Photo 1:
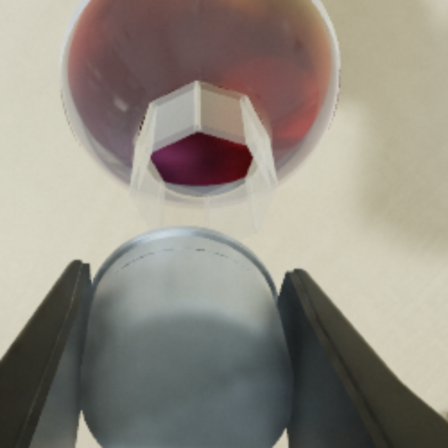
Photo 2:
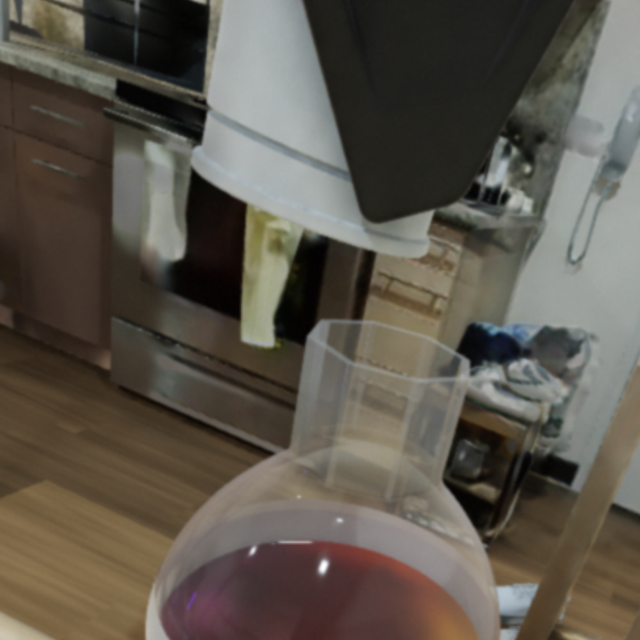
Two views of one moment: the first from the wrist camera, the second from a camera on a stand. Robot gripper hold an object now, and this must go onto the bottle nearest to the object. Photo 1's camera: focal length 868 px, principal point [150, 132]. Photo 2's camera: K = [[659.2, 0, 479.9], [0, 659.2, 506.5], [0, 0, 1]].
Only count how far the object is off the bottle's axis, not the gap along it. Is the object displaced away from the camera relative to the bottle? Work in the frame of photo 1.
Yes

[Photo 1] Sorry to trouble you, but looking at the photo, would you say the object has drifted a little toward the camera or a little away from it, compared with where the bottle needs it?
away

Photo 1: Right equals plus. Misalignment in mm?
-3.5 mm

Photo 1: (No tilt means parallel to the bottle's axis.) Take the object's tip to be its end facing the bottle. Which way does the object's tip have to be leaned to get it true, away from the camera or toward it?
Toward

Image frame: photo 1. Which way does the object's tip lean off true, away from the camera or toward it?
Away
